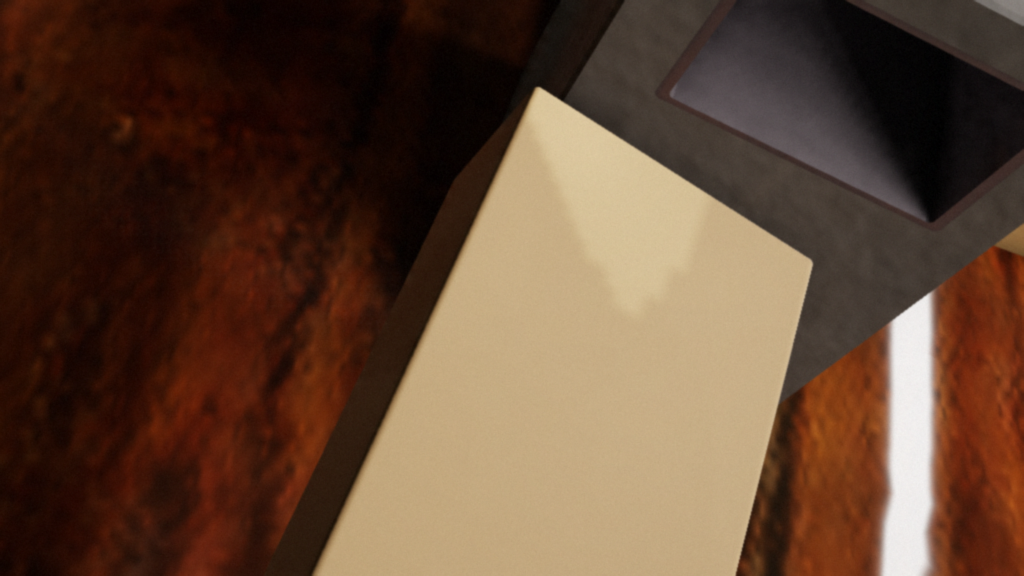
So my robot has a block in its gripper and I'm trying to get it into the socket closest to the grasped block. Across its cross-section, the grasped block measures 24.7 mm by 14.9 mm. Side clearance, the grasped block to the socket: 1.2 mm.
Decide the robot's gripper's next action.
Tilt the block's tail end 3° right, pivoting on its leading end. Twist it 7° counterclockwise, as seen from its tail end. Move the block 0.0155 m right. Then slide it straight in.
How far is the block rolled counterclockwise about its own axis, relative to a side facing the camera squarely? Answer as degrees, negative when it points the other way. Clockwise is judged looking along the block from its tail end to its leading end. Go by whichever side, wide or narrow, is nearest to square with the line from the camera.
-19
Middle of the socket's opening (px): x=856, y=104
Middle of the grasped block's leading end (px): x=628, y=217
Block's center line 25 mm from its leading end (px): x=522, y=504
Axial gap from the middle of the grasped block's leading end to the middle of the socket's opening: 0.0174 m
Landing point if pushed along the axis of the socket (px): x=673, y=63
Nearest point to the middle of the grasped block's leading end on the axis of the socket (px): x=828, y=266
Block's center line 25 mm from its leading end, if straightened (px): x=541, y=507
